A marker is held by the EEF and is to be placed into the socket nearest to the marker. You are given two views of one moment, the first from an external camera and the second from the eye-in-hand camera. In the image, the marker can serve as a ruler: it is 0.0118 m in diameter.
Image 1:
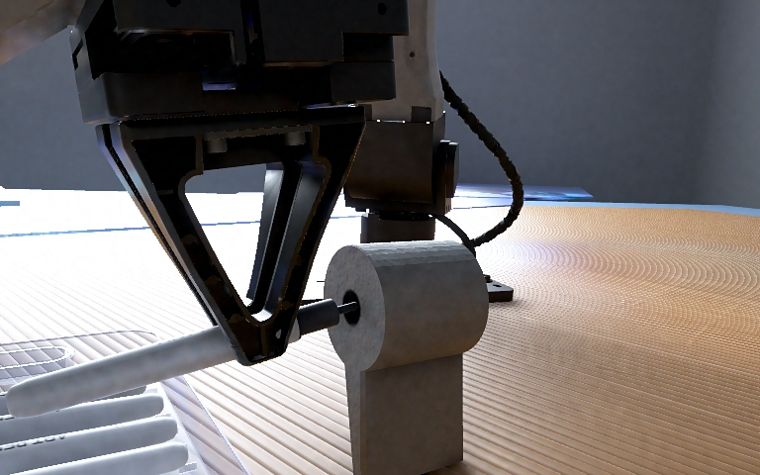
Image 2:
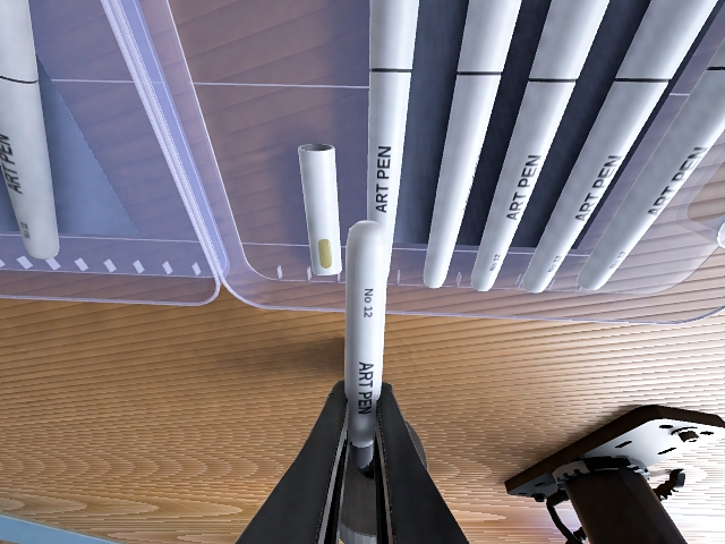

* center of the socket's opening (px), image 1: (351, 307)
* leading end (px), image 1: (357, 305)
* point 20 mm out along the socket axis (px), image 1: (299, 314)
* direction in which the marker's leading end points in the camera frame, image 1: [0.84, -0.19, 0.50]
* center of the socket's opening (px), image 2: (373, 460)
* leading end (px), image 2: (360, 466)
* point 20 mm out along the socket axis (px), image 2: (375, 440)
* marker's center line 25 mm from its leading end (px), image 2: (362, 429)
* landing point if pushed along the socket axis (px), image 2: (360, 466)
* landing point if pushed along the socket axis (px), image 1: (358, 304)

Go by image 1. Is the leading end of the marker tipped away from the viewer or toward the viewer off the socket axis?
toward

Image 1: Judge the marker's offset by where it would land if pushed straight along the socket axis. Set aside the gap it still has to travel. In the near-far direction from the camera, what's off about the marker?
It's too near the camera.

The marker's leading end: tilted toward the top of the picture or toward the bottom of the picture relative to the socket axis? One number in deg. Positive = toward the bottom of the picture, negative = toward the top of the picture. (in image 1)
-8

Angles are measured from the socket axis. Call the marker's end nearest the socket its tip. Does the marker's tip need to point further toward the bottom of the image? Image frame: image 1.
Yes

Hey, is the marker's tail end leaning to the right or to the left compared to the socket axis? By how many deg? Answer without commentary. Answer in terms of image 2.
0 degrees

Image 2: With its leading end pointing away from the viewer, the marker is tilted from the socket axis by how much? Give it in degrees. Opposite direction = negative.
-9

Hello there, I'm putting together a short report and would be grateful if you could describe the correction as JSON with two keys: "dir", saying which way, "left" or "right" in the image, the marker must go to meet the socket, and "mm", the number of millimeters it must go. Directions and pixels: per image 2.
{"dir": "right", "mm": 5}
